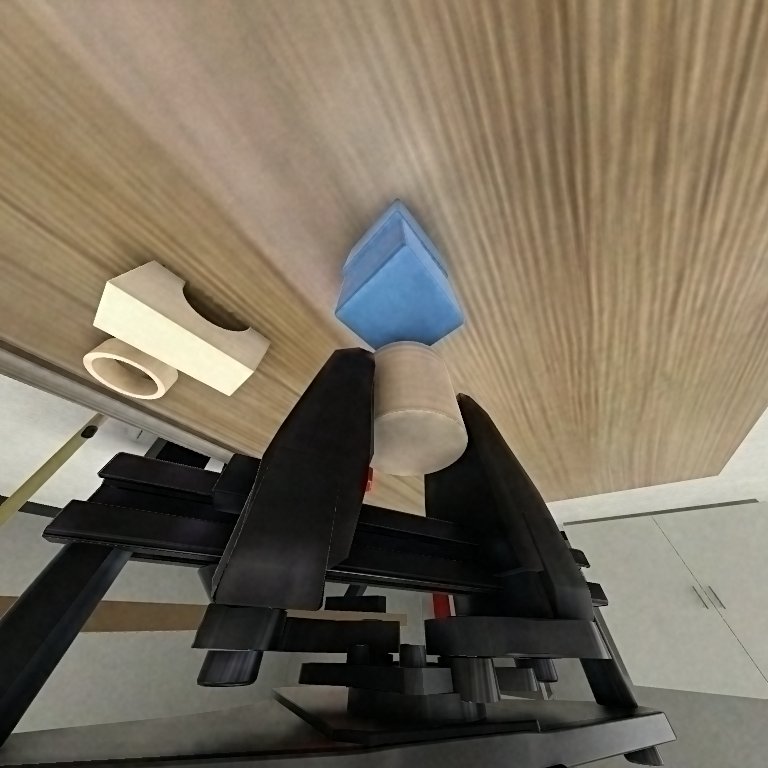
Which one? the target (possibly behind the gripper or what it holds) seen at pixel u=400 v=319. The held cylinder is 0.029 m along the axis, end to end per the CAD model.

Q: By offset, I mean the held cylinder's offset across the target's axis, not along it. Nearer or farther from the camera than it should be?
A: farther
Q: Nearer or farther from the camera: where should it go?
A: nearer
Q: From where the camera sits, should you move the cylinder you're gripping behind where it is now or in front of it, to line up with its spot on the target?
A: In front
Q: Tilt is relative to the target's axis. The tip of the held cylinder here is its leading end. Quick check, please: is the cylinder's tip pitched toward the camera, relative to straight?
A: No
